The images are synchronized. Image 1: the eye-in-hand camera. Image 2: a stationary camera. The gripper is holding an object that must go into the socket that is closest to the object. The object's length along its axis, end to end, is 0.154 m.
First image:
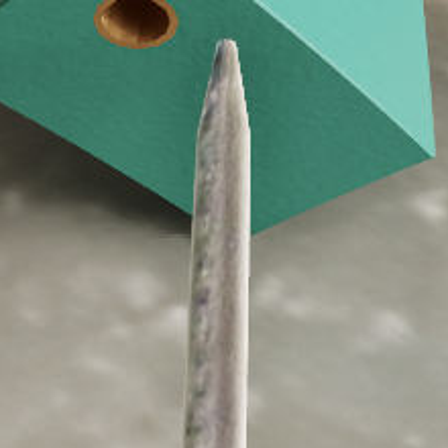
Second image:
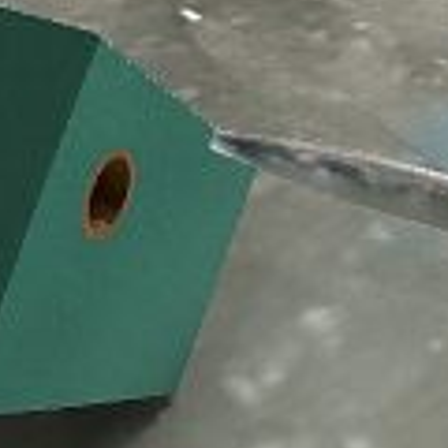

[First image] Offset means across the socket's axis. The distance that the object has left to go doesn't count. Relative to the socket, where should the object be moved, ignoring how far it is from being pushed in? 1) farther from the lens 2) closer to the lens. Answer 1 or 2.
1

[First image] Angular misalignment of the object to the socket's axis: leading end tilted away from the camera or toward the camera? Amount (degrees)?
away, 2.0°

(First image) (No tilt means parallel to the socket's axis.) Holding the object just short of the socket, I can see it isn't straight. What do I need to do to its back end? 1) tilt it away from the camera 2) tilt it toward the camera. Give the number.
1

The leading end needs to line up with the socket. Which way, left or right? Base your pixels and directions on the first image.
left

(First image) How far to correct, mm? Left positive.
10 mm

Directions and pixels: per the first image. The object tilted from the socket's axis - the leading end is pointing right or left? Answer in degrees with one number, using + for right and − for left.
-1.2
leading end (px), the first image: (226, 45)
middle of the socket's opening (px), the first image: (135, 20)
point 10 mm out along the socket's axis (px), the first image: (127, 80)
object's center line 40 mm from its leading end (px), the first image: (217, 350)
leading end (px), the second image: (215, 139)
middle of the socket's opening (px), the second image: (109, 194)
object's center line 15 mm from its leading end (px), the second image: (360, 179)
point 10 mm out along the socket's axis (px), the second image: (203, 228)
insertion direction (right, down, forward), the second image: [-0.91, -0.29, 0.31]
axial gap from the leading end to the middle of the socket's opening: 6 mm
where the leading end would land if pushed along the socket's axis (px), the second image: (162, 123)
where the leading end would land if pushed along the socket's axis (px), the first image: (229, 10)

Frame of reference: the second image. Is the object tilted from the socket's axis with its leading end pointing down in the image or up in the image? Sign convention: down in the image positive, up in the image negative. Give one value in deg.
2.3

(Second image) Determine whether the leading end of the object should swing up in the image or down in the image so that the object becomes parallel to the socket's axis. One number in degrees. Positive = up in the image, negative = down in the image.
2.3

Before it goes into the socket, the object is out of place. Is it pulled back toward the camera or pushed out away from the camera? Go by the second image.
Pushed out

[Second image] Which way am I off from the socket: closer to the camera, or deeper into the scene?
Deeper into the scene.
